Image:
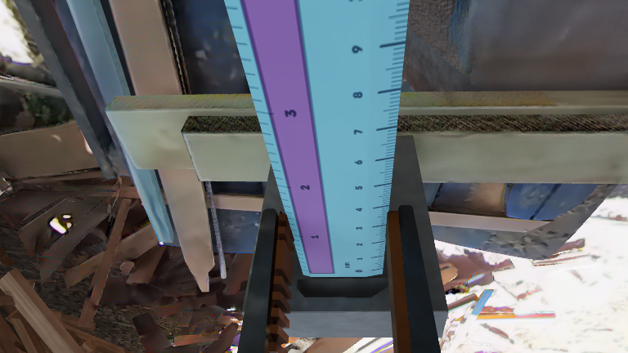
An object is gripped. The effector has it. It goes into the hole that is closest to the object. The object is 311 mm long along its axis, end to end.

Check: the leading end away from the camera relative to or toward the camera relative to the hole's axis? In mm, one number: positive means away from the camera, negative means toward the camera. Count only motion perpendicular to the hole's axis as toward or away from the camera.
2.4
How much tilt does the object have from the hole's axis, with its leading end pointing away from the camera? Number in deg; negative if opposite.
8
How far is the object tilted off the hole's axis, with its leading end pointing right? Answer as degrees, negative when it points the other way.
-1
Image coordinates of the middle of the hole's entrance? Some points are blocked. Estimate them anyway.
[343, 287]
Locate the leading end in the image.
[342, 274]
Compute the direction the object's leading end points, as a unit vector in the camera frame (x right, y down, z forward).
[0.10, 0.61, 0.78]
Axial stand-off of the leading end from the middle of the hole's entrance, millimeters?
5.2 mm
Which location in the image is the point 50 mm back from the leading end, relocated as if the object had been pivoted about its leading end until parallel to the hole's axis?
[330, 178]
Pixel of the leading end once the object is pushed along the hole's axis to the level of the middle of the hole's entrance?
[343, 281]
